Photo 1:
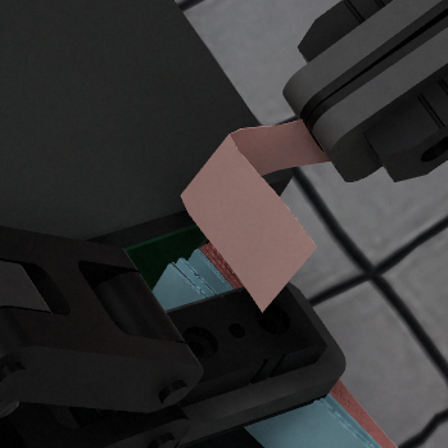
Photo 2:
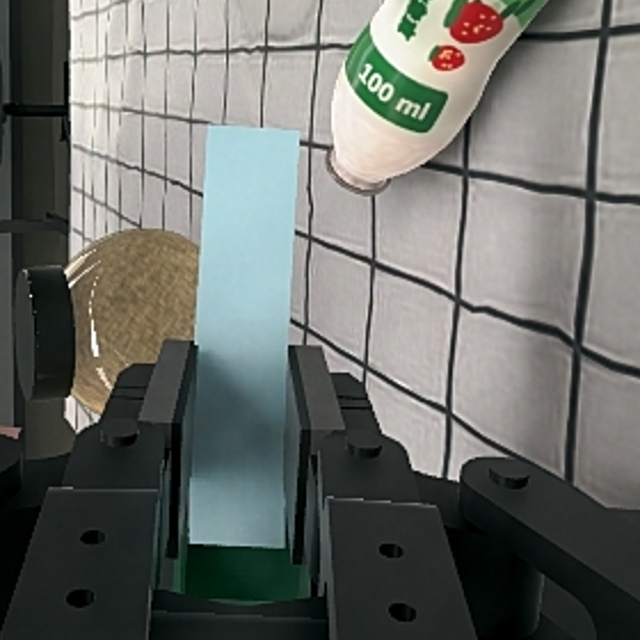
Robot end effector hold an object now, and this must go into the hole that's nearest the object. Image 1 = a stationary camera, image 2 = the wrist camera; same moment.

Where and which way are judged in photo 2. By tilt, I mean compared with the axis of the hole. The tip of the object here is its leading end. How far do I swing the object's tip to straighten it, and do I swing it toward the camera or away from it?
11°, away from the camera
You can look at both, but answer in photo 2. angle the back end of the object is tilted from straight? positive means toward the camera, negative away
-11°
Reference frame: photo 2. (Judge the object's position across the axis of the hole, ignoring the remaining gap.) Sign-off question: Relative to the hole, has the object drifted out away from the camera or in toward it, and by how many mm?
Out away from the camera, 5.2 mm
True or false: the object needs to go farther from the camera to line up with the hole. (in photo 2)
False
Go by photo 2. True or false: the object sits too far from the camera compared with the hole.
True
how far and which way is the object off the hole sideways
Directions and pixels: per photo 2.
2.8 mm left
